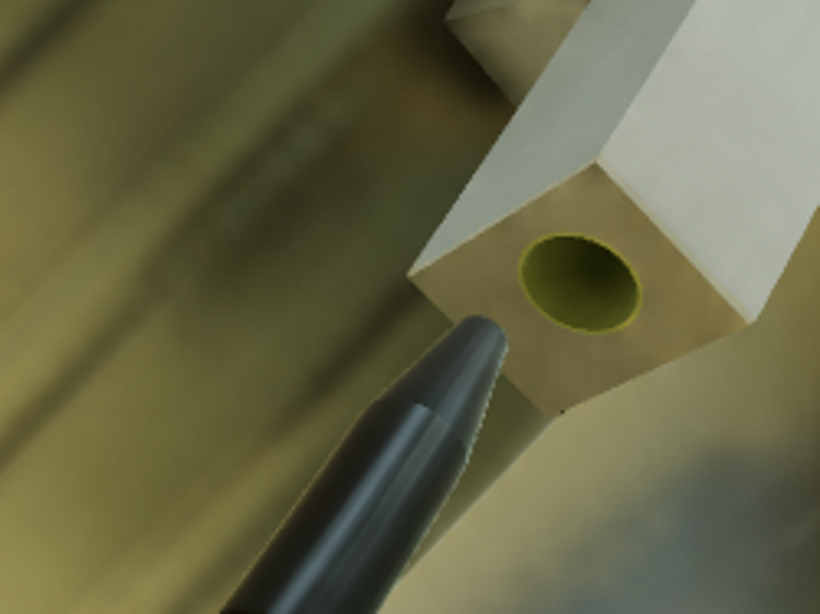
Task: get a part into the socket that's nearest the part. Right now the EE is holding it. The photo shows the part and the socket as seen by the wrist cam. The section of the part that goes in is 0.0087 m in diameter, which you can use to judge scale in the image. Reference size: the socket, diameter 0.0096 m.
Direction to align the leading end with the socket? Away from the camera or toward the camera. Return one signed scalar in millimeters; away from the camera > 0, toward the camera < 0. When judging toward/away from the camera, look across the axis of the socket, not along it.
7.2

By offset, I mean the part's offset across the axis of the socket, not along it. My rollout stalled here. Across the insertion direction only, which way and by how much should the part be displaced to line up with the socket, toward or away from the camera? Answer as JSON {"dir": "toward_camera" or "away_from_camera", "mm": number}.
{"dir": "away_from_camera", "mm": 7.2}

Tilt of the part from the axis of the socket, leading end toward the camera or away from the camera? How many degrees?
Away, 1°

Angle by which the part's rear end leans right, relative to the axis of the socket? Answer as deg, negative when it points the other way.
-1

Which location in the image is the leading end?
(483, 334)

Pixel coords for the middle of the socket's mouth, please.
(579, 284)

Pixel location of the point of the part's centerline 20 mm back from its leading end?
(361, 519)

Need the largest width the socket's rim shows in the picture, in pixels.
121 px

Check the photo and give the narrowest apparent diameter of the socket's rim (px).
87 px

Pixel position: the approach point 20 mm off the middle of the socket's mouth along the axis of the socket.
(475, 454)

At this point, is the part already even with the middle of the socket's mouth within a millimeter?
No

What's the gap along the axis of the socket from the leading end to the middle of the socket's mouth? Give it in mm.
15.9 mm

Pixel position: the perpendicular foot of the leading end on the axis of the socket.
(498, 417)

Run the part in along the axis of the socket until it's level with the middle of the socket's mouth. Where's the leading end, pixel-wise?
(568, 200)
